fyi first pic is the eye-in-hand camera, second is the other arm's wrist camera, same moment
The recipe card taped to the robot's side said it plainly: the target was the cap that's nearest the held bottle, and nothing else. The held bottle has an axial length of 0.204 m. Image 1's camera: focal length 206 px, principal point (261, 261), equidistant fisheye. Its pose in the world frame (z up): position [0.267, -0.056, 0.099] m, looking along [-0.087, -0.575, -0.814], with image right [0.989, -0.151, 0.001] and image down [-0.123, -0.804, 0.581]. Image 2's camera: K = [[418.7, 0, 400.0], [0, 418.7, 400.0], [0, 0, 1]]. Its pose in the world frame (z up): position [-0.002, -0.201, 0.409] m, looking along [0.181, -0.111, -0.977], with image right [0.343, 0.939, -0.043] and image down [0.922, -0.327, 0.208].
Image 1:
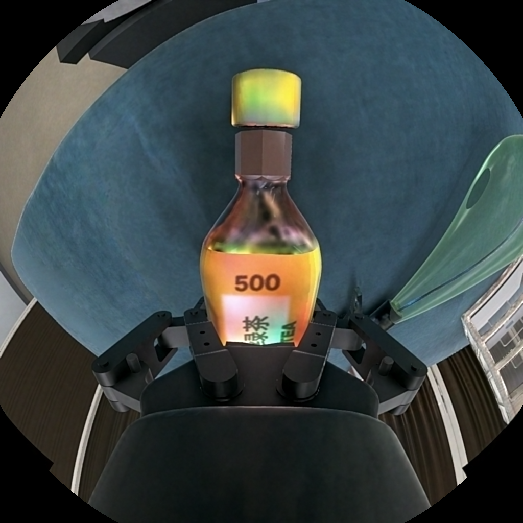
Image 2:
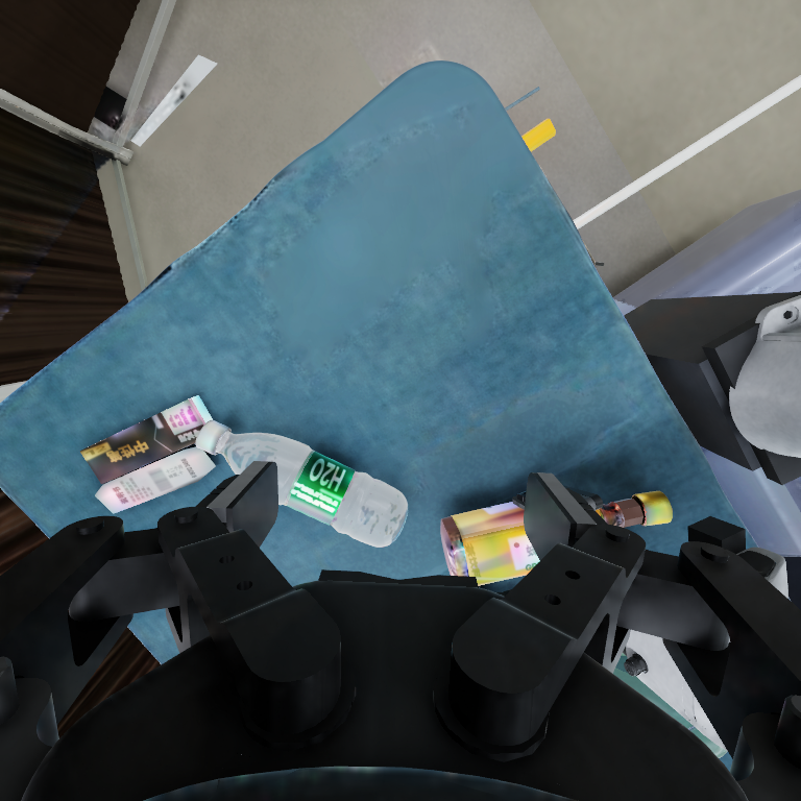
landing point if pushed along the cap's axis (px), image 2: (638, 510)
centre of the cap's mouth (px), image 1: (265, 126)
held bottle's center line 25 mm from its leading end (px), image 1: (262, 182)
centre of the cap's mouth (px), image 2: (637, 510)
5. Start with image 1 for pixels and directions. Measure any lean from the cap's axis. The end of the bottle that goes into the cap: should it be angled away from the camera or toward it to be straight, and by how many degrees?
Toward the camera, 8°
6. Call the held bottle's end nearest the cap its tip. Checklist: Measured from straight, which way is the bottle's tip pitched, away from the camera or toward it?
The tip is pitched 8° away from the camera.
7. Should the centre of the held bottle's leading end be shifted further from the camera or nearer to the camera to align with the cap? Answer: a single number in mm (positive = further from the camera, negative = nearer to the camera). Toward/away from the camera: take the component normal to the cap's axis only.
1.8
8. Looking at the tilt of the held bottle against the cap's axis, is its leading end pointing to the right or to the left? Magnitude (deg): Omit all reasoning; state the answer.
0°
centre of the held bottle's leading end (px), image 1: (263, 134)
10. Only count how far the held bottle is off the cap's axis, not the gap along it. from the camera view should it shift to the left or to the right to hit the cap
to the right
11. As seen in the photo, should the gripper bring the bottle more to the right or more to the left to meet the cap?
It should bring it more to the right.
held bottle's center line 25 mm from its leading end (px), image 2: (612, 515)
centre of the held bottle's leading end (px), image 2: (634, 510)
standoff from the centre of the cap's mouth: 4.0 mm
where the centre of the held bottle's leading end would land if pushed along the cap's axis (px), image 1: (263, 126)
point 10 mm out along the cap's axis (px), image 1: (265, 145)
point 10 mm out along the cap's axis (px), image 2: (628, 511)
